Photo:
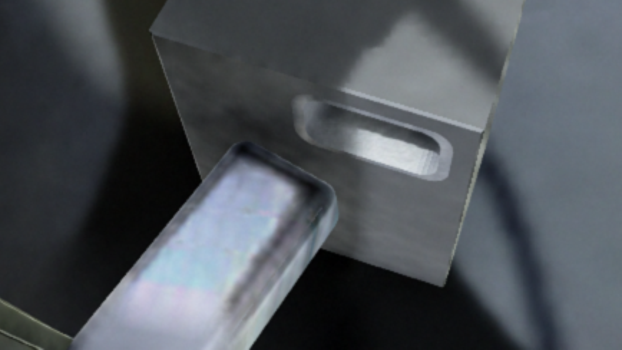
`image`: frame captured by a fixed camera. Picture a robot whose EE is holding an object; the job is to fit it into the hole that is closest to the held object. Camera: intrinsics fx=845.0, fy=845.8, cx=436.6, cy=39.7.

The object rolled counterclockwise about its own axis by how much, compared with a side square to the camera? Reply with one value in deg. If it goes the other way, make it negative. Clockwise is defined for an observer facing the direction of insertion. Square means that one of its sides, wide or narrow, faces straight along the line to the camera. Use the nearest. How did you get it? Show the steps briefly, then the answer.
Across its leading end, its midline runs from [246, 145] to [343, 200]
Square to the camera, that would run from [246, 136] to [341, 207]
So it's rolled about 22° counterclockwise
Answer: 22
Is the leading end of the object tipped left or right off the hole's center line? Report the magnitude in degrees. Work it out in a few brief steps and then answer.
Leading end at [293, 172]
20 mm back along its center line: [213, 278]
If it were straight, that would be at [241, 290]
The difference has a component of 31.2 px left
At about 6.87 px/mm, that's 31.2 / 6.87 = 4.5 mm
Its tail end leans asin(4.5 / 20) = 13° that way, so its leading end points right
Answer: 13° right
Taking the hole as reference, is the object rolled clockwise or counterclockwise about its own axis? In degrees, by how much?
3° counterclockwise
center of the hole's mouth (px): [371, 139]
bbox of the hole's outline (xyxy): [301, 96, 442, 179]
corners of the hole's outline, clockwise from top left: [301, 96], [442, 138], [435, 179], [306, 139]
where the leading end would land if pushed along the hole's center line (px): [315, 122]
